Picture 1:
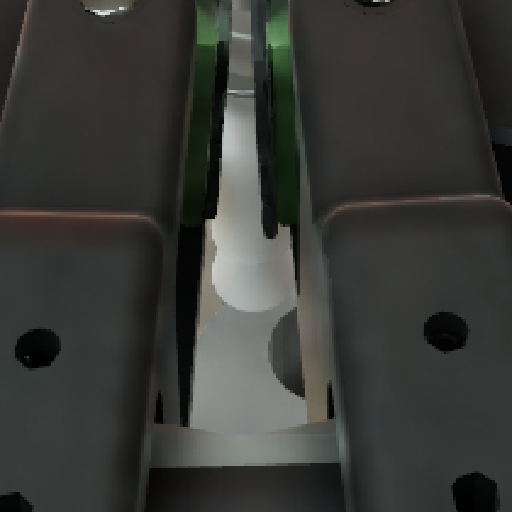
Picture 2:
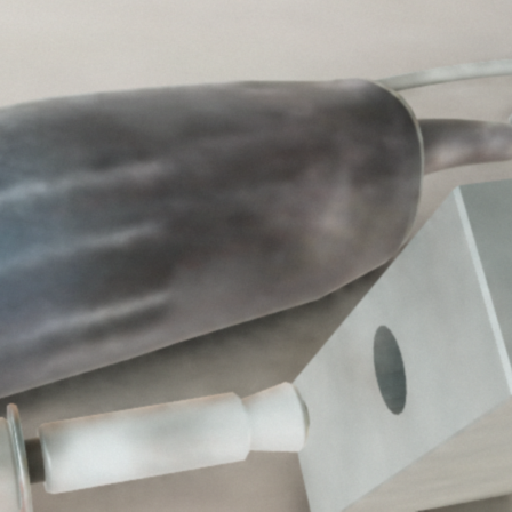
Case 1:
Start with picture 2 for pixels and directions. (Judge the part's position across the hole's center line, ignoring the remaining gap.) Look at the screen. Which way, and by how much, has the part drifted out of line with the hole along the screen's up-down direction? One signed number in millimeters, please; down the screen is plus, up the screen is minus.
+4 mm

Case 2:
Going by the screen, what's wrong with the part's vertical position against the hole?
It's low

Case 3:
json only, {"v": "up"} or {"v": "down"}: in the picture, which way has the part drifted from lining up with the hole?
{"v": "down"}

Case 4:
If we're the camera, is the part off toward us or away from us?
toward us

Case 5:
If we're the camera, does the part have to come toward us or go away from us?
away from us
